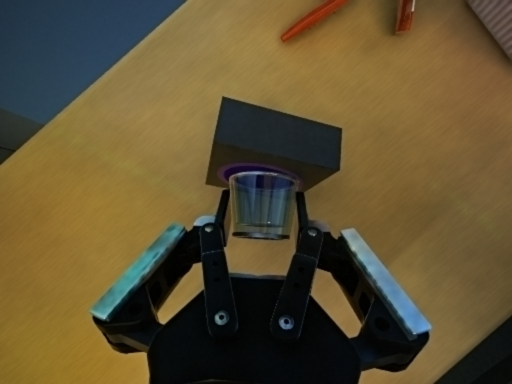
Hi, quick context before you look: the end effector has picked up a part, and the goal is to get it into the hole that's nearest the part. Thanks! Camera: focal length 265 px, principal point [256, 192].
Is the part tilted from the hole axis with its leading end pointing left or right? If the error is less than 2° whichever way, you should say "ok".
Left
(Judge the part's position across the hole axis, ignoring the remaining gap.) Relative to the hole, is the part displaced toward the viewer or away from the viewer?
Toward the viewer
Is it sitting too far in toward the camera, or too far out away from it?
Too far in toward the camera
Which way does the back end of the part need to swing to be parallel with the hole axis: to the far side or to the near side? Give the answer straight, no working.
Near side
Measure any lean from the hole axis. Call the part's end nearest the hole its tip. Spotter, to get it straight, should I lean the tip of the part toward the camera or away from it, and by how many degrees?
Away from the camera, 5°
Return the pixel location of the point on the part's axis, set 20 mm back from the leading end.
[262, 208]
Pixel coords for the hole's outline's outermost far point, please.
[258, 191]
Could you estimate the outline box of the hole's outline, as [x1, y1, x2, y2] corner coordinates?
[223, 165, 296, 192]
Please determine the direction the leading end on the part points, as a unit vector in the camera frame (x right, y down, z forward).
[0.06, -0.98, 0.20]
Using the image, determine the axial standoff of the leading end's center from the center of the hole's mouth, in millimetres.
3.0
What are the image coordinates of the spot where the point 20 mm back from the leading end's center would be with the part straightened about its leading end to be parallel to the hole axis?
[260, 208]
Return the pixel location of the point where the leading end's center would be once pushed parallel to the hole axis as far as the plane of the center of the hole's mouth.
[264, 176]
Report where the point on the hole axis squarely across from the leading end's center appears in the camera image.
[259, 184]
